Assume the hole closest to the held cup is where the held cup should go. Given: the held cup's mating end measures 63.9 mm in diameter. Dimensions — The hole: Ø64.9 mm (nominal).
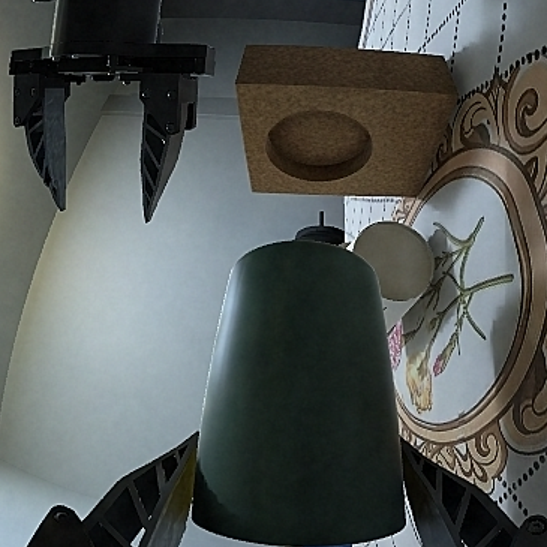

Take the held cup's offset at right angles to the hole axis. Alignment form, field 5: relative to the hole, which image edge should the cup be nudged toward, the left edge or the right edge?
Right edge
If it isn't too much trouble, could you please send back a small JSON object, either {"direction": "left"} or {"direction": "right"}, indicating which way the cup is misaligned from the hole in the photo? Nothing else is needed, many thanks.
{"direction": "left"}
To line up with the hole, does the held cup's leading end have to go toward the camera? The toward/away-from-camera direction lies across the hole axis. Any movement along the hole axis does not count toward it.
No
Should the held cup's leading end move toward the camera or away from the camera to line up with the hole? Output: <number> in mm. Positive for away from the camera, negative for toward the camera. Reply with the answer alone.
18.3
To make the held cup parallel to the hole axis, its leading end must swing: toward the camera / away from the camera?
Toward
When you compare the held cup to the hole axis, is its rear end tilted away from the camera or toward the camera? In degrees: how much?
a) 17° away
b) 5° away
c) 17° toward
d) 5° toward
d
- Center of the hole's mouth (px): [318, 149]
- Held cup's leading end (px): [304, 271]
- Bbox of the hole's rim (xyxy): [265, 110, 372, 181]
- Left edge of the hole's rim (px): [265, 148]
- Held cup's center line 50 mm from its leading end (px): [300, 384]
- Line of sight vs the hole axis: 49°
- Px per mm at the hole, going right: 1.7
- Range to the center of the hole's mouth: 23.0 cm
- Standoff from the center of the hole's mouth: 86.1 mm
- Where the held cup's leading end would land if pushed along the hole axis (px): [309, 128]
